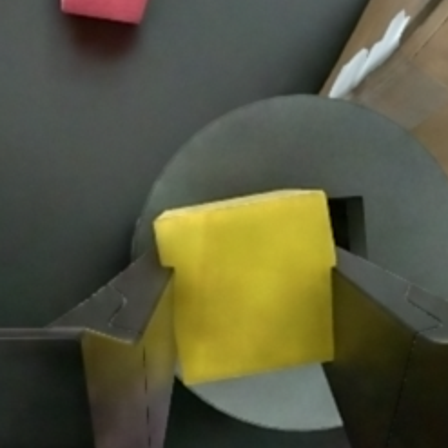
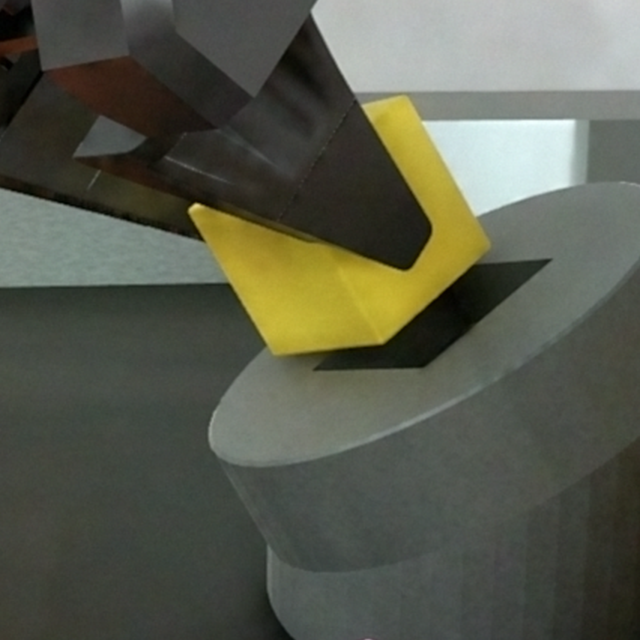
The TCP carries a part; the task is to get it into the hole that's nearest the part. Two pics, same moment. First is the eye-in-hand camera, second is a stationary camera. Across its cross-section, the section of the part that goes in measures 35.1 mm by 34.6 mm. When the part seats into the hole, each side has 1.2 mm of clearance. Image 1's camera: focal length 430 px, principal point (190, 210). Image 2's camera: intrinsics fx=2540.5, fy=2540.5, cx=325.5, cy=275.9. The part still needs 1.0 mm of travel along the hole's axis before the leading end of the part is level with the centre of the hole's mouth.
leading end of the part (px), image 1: (235, 260)
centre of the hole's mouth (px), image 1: (302, 265)
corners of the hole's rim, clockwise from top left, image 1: (231, 207), (362, 194), (373, 323), (243, 335)
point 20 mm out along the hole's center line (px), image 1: (324, 279)
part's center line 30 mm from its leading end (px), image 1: (248, 284)
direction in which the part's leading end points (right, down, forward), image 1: [0.01, -0.06, 1.00]
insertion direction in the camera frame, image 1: [0.00, -0.04, 1.00]
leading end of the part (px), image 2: (383, 304)
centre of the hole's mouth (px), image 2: (430, 315)
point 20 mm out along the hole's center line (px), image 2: (381, 226)
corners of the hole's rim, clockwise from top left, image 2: (309, 371), (437, 267), (555, 257), (424, 368)
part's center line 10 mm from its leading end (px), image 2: (358, 261)
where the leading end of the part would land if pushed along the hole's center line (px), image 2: (385, 308)
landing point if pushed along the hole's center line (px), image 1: (235, 259)
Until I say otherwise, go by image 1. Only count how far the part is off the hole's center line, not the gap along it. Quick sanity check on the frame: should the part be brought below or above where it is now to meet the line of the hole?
Below
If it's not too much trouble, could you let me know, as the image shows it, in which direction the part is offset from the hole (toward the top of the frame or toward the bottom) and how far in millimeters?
Toward the top of the frame, 1.7 mm
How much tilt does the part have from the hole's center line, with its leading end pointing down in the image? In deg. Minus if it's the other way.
-1
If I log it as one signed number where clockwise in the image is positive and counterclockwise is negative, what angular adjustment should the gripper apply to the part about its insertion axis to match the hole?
5°
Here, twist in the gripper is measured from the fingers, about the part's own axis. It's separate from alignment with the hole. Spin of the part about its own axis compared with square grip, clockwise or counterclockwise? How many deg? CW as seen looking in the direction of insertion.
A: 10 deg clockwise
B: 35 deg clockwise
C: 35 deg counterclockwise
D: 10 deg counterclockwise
D
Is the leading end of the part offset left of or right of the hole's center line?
left
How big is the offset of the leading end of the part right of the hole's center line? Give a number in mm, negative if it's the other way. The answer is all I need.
-19.3
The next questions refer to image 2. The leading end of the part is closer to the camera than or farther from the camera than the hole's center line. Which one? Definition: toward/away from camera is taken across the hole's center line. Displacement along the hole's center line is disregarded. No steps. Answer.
farther
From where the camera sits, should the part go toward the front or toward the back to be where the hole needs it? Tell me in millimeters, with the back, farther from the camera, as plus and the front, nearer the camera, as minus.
-18.1 mm
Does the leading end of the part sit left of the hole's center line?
yes
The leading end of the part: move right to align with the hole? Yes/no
yes
